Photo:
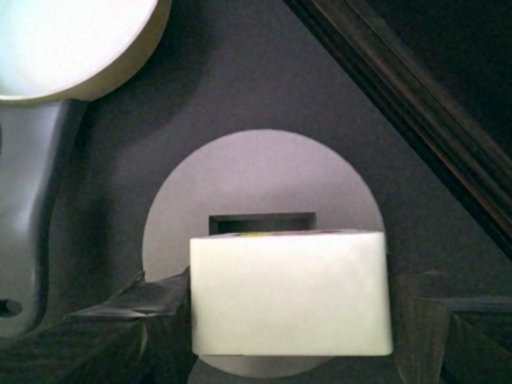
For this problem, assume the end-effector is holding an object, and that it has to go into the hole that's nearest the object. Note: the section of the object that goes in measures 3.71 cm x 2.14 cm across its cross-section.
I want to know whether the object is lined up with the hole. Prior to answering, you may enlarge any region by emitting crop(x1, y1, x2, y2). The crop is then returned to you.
crop(190, 100, 470, 380)
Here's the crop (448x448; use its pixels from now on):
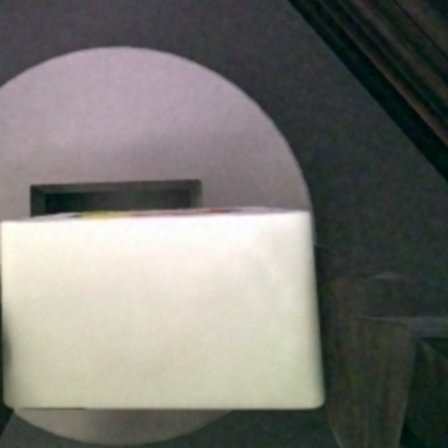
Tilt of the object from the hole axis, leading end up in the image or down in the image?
Up
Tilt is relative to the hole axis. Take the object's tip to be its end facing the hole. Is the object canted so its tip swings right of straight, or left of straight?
Right
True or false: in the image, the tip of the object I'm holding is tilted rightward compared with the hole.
True
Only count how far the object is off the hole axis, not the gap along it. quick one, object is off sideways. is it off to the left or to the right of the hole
to the right
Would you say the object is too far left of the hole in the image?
No
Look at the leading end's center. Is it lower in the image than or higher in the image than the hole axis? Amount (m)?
Lower, 0.0063 m
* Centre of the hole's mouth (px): (117,233)
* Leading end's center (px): (161,266)
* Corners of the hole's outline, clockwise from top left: (30,184), (201,178), (208,283), (30,288)
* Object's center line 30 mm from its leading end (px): (159,299)
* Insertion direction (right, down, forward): [0.04, 0.17, 0.98]
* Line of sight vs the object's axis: 8°
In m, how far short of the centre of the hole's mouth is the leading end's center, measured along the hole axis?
Hard to tell when looking along the axis: roughly 0.0160 to 0.0280 m. A side view would help.
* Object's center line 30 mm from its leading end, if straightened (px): (177,278)
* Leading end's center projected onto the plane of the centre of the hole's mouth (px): (156,262)
